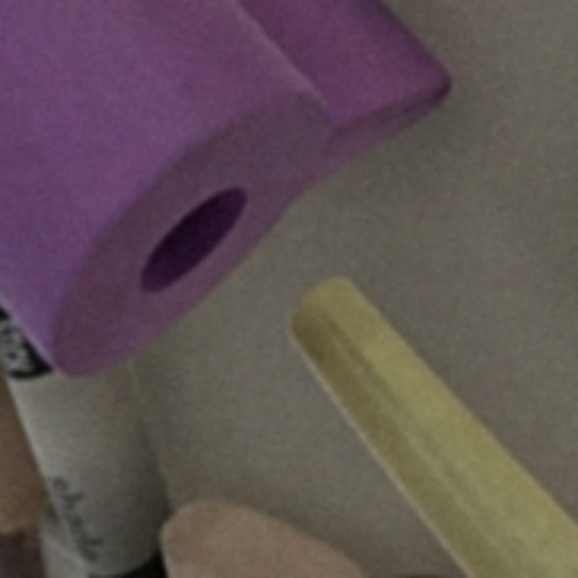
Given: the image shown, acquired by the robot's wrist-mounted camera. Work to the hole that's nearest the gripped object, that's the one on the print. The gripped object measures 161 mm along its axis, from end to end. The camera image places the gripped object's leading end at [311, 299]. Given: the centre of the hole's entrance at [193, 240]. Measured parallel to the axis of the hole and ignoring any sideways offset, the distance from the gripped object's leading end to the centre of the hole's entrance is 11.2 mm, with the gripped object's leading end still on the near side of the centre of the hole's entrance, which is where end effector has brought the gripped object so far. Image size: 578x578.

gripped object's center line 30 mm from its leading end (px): [521, 543]
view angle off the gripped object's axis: 74 degrees
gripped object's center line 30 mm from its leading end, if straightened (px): [530, 531]
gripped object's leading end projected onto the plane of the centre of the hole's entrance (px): [237, 216]
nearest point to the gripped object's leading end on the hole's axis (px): [270, 327]

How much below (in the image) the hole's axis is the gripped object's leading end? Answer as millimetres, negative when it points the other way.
-4

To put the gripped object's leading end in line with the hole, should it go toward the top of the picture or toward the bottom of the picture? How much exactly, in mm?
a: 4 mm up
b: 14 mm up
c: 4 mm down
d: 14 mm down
c

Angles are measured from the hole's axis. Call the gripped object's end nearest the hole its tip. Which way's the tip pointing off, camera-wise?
Away from the camera.

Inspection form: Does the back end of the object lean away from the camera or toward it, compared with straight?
The back end leans 3° toward the camera.

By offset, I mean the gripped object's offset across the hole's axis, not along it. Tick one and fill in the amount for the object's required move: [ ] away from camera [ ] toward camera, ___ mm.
Toward camera, 4 mm

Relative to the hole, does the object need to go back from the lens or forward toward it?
Forward toward the lens, 4 mm.
